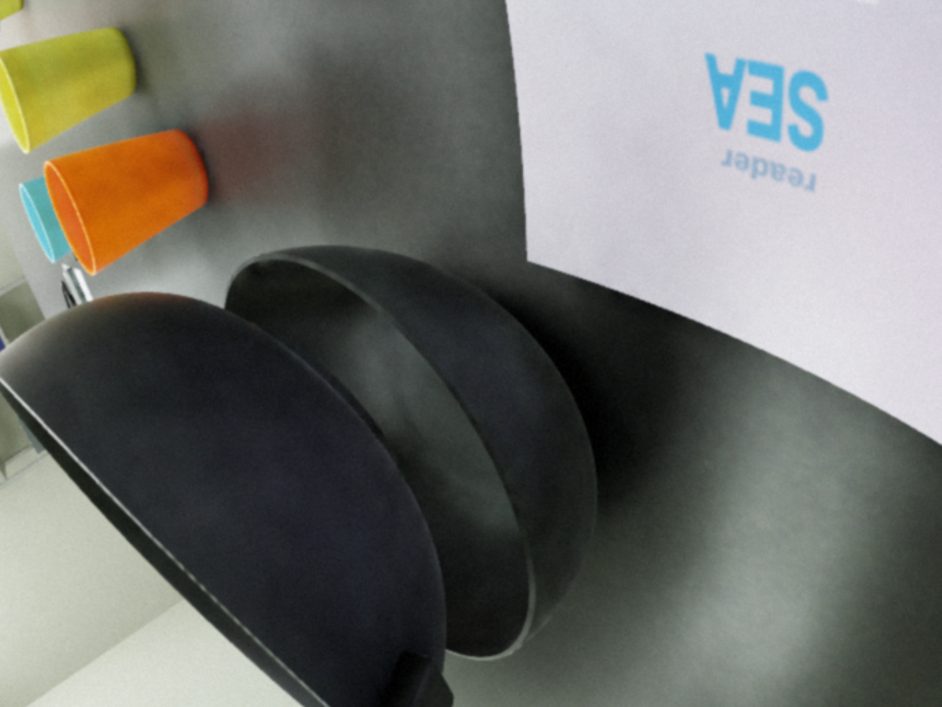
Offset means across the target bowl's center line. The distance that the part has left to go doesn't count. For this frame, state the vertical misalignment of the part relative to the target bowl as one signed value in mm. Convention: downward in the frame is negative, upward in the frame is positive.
+22.7 mm

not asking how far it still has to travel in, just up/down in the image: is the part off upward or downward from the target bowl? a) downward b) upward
b

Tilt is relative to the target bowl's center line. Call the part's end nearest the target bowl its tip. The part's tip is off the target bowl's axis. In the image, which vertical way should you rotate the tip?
Down

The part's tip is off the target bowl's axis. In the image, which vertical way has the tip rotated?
Up

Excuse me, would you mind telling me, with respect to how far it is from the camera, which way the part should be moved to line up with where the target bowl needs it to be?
Farther from the camera

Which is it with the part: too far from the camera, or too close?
Too close to the camera, 15.4 mm.
